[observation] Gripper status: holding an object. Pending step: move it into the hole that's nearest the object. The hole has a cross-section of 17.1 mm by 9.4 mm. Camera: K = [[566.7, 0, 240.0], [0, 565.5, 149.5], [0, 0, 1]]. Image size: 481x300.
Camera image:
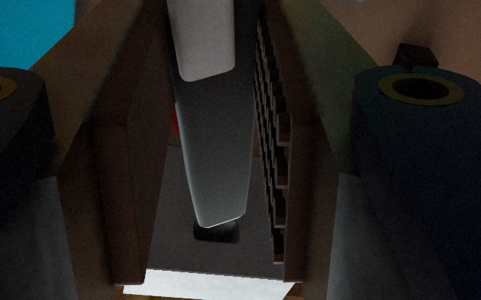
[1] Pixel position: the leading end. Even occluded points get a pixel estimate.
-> (220, 214)
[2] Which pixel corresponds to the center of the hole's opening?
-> (216, 230)
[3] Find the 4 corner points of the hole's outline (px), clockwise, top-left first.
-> (193, 216), (239, 221), (239, 244), (192, 239)
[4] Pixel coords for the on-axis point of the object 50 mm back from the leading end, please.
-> (217, 150)
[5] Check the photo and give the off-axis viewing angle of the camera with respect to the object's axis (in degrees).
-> 17°
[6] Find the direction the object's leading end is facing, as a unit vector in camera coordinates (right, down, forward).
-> [-0.02, 0.40, 0.92]
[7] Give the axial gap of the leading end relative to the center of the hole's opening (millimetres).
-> 30.3 mm
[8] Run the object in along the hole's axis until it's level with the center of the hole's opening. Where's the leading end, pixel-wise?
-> (202, 257)
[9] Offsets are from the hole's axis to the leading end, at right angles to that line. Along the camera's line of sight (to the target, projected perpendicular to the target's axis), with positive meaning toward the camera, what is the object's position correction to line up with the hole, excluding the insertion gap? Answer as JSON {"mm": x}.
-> {"mm": -12.3}
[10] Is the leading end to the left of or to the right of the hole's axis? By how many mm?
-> Left, 0.9 mm
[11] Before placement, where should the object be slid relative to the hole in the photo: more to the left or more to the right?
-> It should be slid more to the right.
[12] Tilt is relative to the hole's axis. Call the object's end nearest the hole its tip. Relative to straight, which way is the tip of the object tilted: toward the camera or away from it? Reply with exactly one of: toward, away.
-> away
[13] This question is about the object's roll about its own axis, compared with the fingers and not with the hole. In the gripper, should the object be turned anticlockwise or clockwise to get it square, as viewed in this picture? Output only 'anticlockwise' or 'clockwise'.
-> clockwise
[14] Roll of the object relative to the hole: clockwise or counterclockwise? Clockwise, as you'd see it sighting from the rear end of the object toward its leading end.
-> Counterclockwise
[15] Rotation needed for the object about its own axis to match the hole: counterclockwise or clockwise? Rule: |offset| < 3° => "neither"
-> Clockwise
